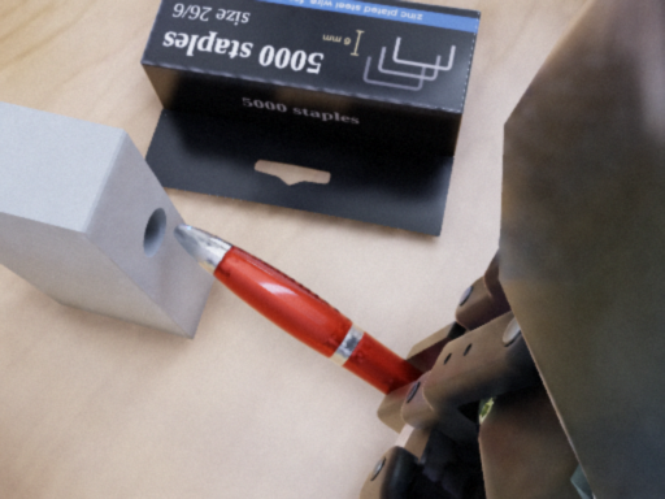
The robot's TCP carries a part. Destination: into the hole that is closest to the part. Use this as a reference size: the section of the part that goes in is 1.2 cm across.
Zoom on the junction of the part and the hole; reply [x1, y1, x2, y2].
[100, 140, 330, 370]
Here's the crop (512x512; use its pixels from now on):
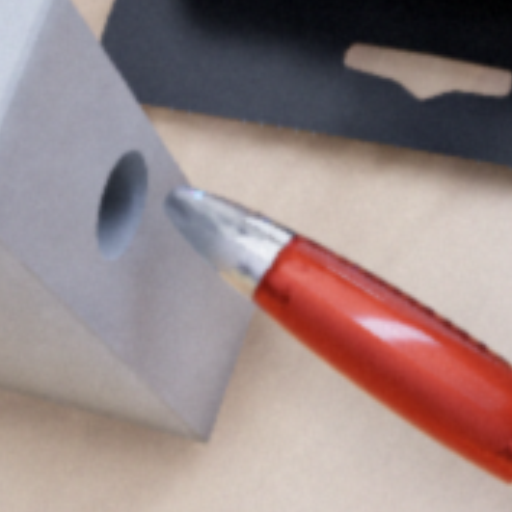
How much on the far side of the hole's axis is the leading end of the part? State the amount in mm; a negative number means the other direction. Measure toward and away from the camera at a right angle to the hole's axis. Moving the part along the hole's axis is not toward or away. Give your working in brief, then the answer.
Leading end at (169, 195), hole at (122, 205)
Gap along the axis ≈ 3.0 mm
Pushed straight in, it lands at (146, 190)
Its miss has a component of 18.6 px away from the camera
Scale that way ≈ 3.22 px/mm
Offset = 18.6 / 3.22 = 5.8 mm
Answer: 5.8
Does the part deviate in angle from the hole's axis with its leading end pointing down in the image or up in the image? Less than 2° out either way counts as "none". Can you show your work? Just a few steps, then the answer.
Leading end at (169, 195)
30 mm back along its center line: (378, 337)
If it were straight, that would be at (409, 254)
The difference has a component of 88.5 px down in the image
At about 8.51 px/mm, that's 88.5 / 8.51 = 10.4 mm
Its tail end leans asin(10.4 / 30) = 20° that way, so its leading end points up in the image
Answer: Up
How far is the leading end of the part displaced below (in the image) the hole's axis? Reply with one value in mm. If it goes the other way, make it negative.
-2.4
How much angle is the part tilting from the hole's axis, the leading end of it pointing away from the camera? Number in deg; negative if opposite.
-10
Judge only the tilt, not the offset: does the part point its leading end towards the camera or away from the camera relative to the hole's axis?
Towards
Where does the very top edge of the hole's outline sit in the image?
(137, 149)
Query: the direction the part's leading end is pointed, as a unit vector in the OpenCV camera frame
[-0.83, -0.56, -0.01]
